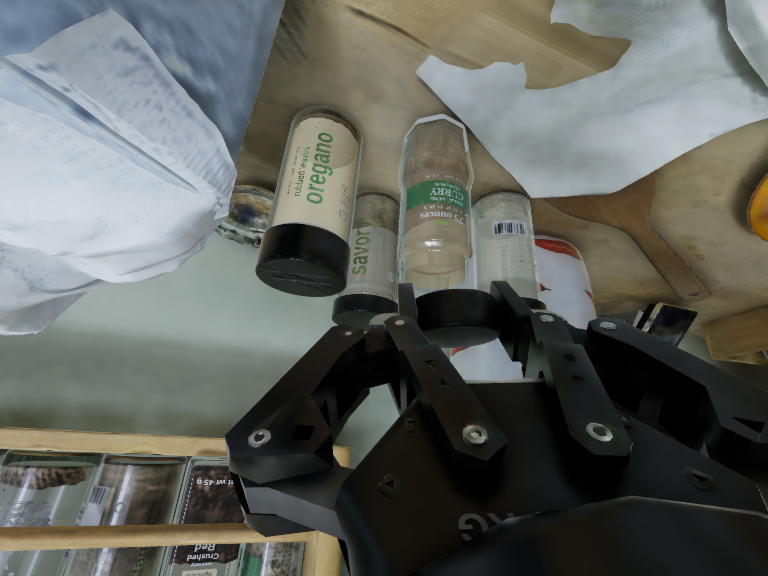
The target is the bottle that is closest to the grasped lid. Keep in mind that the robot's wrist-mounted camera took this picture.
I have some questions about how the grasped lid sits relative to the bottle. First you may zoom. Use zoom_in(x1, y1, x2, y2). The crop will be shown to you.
zoom_in(340, 170, 570, 400)
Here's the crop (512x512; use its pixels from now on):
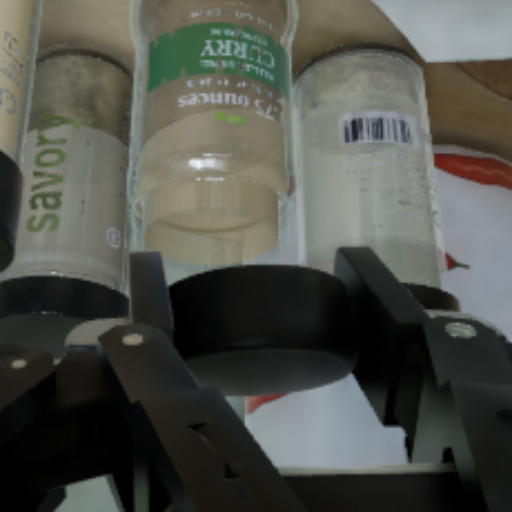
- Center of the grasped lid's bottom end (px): x=249, y=300
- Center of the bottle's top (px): x=210, y=245
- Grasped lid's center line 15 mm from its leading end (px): x=254, y=367
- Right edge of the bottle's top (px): x=289, y=245
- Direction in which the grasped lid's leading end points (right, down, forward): [0.00, -0.92, 0.40]
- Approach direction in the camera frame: [0.07, -0.91, 0.40]
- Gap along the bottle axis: 18.5 mm
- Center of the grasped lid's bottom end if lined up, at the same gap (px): x=209, y=318
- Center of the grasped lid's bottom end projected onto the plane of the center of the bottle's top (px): x=248, y=223
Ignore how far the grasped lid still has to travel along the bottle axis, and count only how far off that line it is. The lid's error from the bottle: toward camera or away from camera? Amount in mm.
Toward camera, 11.8 mm.
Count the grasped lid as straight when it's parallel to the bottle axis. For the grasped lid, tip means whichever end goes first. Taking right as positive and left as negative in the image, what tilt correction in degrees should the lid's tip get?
4°
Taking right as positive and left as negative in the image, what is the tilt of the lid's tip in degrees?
-4°
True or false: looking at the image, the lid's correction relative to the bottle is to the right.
False
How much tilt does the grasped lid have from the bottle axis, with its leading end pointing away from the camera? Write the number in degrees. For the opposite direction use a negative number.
-1
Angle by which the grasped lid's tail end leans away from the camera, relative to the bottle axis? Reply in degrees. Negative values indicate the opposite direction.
1
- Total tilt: 4°
